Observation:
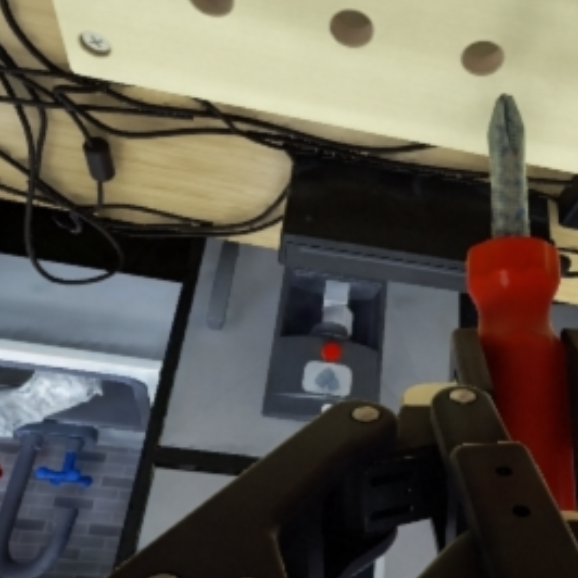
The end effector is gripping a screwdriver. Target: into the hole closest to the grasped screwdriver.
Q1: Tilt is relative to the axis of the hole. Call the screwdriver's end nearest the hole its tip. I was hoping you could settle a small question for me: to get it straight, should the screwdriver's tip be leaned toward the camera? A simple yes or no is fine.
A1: No
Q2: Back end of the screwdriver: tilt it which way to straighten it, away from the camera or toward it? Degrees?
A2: Toward the camera, 9°
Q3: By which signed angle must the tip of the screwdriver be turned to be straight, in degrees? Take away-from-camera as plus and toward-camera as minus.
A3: +9°
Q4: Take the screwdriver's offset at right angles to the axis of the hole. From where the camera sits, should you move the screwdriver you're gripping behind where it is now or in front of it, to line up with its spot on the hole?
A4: In front
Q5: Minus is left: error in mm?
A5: 6.3 mm
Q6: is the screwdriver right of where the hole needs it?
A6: yes
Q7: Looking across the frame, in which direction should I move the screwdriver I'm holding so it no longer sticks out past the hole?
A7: To the left.
